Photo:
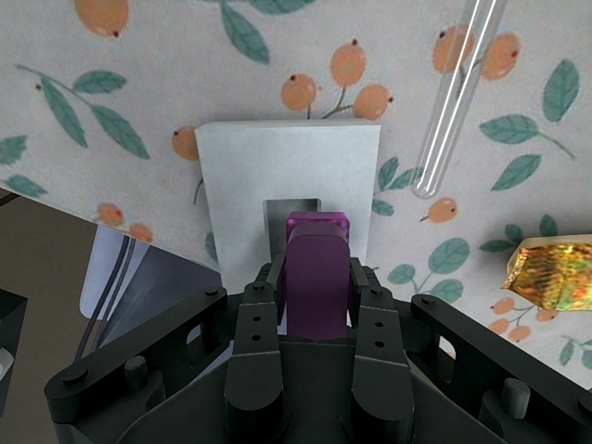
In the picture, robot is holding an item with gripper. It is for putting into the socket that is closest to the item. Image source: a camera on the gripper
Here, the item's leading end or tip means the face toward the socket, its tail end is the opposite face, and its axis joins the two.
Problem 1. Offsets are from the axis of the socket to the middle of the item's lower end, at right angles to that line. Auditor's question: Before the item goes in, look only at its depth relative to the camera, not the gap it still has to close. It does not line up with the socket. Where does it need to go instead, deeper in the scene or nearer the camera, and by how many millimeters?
Nearer the camera, 4 mm
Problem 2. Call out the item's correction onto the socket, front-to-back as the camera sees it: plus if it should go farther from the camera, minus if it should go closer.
-4 mm
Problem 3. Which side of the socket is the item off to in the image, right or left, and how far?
Right, 14 mm
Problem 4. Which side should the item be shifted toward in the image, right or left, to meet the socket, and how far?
Left, 14 mm
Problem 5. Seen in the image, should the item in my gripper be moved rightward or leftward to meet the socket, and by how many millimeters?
Leftward, 14 mm
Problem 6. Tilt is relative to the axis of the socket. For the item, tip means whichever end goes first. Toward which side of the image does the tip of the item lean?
Right
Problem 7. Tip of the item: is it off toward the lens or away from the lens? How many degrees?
Away from the lens, 13.4°
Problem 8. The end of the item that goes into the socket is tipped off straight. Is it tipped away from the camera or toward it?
away
